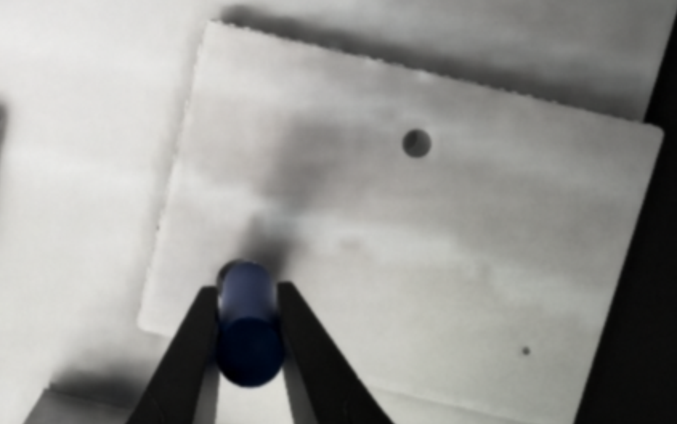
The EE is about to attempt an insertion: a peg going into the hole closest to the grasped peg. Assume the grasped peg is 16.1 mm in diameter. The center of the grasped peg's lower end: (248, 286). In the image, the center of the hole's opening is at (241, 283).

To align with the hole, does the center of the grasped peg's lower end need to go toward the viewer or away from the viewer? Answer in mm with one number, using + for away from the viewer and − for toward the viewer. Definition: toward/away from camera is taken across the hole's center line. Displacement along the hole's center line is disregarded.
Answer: 0.2
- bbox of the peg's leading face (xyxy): [223, 261, 272, 311]
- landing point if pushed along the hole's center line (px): (248, 283)
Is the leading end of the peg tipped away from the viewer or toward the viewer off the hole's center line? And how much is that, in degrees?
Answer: away, 7°
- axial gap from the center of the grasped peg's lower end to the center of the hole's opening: 2.5 mm
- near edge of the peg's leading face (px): (248, 261)
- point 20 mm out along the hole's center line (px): (241, 312)
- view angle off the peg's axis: 17°
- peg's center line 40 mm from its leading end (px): (249, 337)
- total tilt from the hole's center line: 7°
